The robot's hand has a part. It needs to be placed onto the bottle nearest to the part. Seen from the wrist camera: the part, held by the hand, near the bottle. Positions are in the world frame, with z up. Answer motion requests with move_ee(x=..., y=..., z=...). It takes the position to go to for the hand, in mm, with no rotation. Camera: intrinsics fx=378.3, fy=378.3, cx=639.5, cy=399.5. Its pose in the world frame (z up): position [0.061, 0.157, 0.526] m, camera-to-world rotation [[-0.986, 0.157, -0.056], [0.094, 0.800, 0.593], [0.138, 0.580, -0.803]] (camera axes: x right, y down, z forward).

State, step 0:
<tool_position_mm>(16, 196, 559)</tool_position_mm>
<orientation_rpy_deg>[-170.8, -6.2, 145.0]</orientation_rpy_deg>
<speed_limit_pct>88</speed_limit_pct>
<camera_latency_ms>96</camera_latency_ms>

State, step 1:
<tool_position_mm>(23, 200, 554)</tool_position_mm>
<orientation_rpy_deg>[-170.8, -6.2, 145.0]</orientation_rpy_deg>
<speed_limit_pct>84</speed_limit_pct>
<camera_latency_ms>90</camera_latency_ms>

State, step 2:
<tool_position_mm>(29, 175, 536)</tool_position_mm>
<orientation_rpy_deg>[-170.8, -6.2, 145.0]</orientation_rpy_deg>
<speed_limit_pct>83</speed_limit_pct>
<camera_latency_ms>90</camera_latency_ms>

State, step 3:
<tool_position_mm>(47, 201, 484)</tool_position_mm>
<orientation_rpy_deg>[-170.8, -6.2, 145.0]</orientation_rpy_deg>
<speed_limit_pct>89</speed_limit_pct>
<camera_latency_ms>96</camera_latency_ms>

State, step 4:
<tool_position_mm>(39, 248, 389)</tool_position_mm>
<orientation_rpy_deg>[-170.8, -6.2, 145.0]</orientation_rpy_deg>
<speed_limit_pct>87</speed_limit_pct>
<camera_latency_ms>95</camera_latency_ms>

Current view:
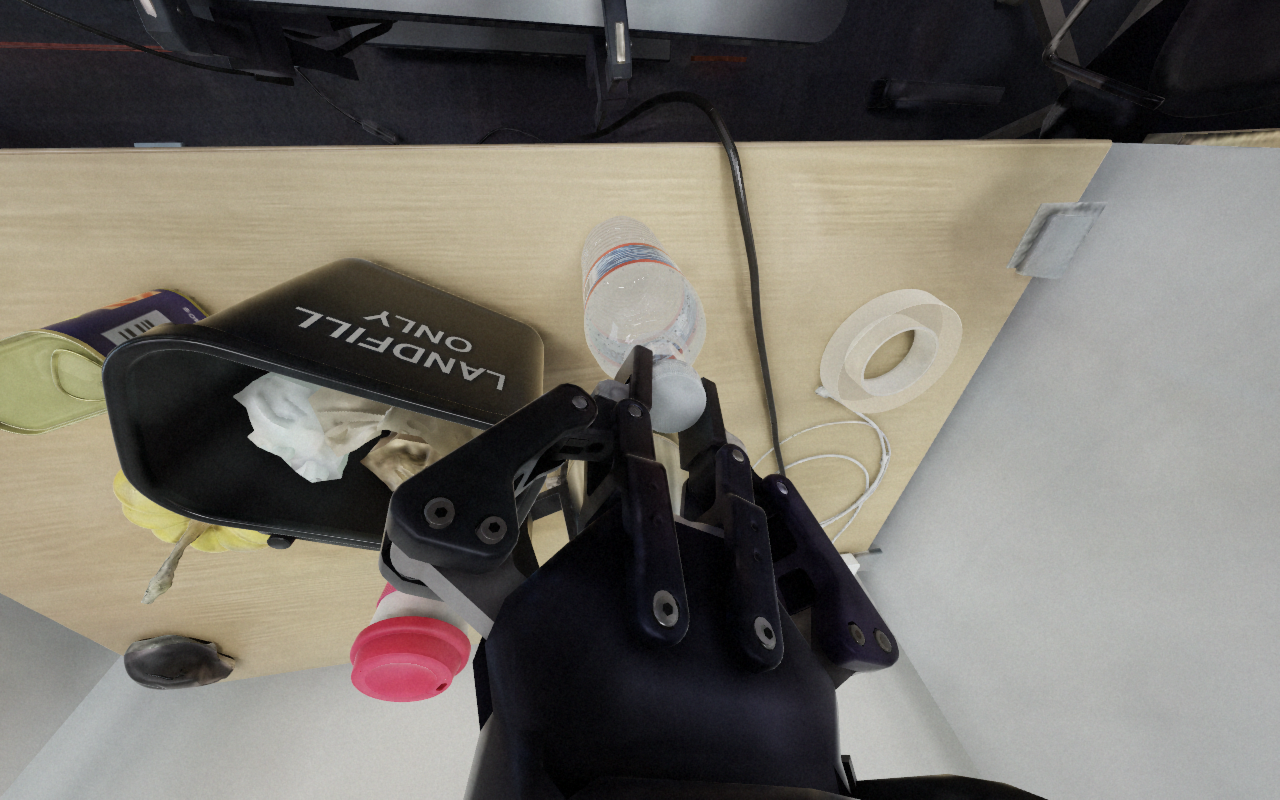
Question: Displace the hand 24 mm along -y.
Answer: move_ee(x=39, y=224, z=389)
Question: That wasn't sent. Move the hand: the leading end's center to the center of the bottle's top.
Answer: move_ee(x=39, y=246, z=378)
